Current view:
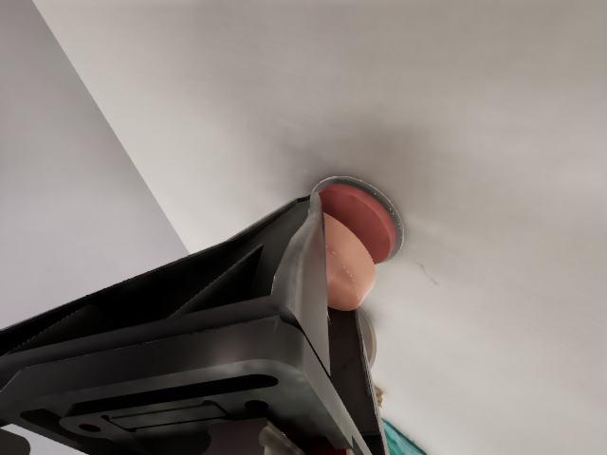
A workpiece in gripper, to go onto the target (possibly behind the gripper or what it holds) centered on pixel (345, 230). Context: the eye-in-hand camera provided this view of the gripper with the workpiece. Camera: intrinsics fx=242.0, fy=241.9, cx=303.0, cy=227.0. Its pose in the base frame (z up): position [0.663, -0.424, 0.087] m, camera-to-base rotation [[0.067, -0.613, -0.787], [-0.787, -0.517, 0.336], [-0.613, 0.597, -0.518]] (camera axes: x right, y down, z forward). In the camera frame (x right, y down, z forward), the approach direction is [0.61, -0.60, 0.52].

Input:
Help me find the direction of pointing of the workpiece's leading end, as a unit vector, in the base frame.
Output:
[0.01, -0.01, -1.00]

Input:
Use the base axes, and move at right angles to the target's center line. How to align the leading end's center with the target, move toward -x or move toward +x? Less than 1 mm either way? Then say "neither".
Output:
+x

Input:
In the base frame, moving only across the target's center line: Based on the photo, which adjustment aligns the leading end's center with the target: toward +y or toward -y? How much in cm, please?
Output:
-y, 0.2 cm
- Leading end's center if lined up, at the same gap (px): (330, 247)

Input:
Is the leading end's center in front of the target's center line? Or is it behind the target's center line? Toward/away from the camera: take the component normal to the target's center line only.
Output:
Behind

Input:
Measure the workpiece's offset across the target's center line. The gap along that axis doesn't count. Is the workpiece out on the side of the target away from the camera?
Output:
Yes

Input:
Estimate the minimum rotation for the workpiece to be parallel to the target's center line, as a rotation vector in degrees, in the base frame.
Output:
[1, 1, 0]
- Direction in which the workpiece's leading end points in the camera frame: [0.62, -0.60, 0.51]
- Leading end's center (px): (325, 252)

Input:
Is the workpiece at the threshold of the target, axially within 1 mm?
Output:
No
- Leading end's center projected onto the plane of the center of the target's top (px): (339, 236)
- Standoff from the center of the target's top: 1.3 cm
